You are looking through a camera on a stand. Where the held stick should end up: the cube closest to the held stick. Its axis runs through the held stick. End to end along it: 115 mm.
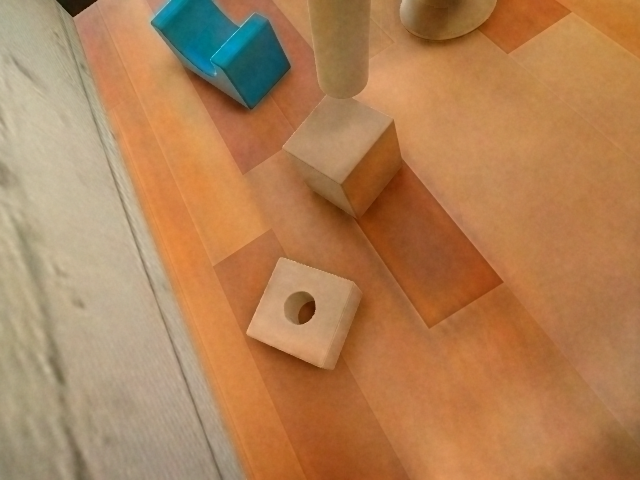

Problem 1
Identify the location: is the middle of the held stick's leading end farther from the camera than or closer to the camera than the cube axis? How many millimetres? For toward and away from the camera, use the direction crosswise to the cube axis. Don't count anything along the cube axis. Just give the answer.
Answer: 4 mm farther
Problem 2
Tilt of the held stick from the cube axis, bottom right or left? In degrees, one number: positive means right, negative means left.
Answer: -9
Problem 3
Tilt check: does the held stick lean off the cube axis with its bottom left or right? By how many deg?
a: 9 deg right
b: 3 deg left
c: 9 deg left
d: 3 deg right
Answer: c
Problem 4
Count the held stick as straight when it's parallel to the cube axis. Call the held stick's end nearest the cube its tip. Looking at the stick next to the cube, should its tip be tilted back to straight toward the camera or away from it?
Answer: Its tip should be tilted back toward the camera.
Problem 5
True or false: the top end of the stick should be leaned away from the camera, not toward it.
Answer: True
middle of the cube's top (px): (335,133)
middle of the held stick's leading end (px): (343,78)
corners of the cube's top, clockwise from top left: (331,86), (395,118), (340,185), (280,147)
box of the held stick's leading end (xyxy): [318, 57, 368, 99]
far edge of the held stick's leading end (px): (336,59)
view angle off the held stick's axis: 39 deg
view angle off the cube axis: 38 deg
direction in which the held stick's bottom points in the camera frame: [0.11, 0.30, 0.95]
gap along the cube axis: 18 mm
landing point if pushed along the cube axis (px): (355,115)
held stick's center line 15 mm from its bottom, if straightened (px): (330,40)
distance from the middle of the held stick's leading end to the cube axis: 9 mm
